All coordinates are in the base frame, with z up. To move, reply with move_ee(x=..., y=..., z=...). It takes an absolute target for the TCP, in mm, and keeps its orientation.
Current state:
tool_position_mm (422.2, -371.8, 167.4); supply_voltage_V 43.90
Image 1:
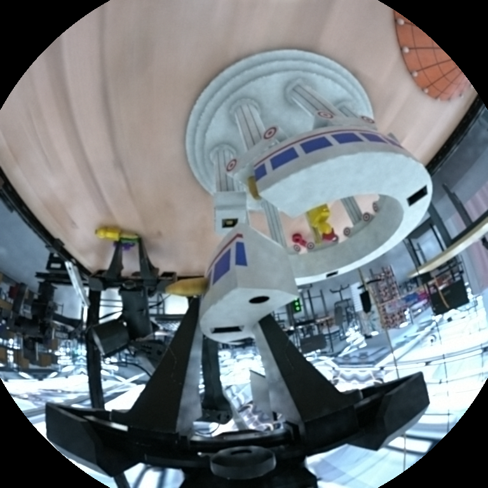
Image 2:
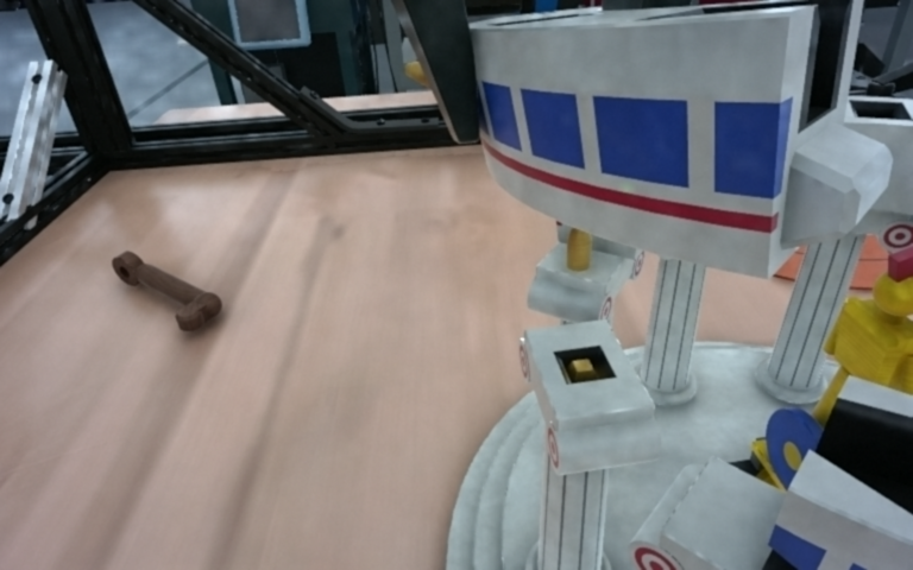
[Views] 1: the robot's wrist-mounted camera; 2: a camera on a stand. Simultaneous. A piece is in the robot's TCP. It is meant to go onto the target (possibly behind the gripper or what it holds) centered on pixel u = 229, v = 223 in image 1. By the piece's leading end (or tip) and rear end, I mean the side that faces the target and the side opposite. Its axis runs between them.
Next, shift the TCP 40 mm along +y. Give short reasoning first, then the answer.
Now at (422.2, -371.8, 167.4)
Move by (0.0, 40.0, 0.0)
x: 422.2 + 0.0 = 422.2
y: -371.8 + 40.0 = -331.8
z: 167.4 + 0.0 = 167.4
So: move_ee(x=422.2, y=-331.8, z=167.4)
